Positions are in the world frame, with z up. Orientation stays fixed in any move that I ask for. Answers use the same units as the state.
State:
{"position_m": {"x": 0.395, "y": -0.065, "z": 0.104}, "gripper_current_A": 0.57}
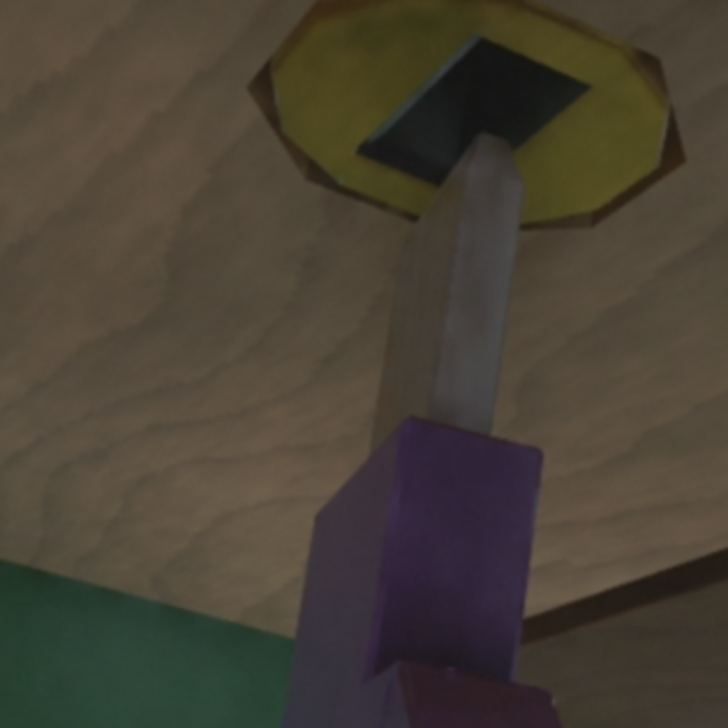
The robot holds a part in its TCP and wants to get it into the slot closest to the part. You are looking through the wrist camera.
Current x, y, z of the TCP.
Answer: {"x": 0.395, "y": -0.065, "z": 0.104}
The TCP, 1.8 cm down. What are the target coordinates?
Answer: {"x": 0.395, "y": -0.065, "z": 0.086}
